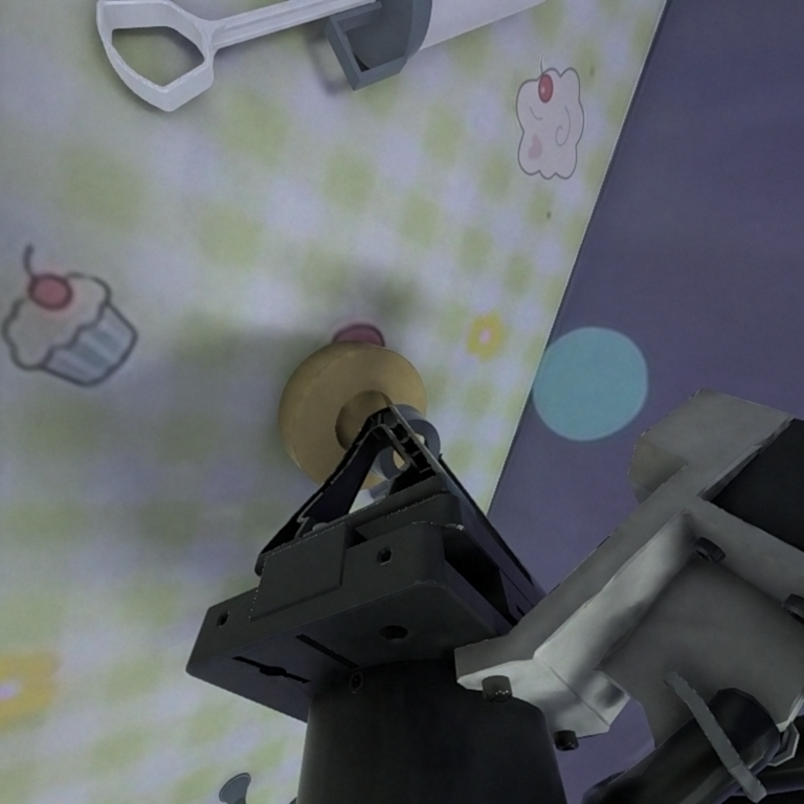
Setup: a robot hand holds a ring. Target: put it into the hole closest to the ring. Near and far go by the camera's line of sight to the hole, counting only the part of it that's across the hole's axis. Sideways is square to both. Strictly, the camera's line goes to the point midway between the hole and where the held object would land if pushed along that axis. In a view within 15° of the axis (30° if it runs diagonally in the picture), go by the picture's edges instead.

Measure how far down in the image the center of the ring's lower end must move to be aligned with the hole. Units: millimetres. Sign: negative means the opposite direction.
+0.2

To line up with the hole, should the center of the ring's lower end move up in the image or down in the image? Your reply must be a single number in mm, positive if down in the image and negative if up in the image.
+0.2

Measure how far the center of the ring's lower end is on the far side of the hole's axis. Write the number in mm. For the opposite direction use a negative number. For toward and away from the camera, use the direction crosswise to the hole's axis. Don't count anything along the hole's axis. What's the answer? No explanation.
-7.1
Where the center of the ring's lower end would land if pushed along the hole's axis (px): (358, 416)

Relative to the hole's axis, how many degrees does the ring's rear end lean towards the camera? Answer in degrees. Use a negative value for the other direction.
+7
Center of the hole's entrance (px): (366, 423)
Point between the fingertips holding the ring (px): (407, 440)
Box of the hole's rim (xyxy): [335, 390, 395, 454]
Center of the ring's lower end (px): (395, 441)
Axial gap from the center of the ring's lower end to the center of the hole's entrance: 36.2 mm
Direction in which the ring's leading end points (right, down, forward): [-0.48, -0.25, 0.84]
